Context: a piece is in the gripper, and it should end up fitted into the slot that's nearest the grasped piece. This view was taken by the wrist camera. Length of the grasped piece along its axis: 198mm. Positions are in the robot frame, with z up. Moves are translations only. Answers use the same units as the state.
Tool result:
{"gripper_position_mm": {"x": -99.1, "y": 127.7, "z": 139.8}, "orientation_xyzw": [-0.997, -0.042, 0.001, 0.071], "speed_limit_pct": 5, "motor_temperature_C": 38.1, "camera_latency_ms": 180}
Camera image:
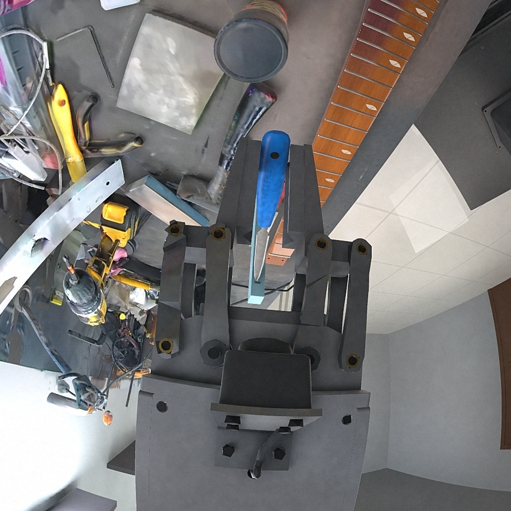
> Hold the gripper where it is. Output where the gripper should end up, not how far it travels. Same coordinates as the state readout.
{"x": -99.1, "y": 127.7, "z": 139.8}
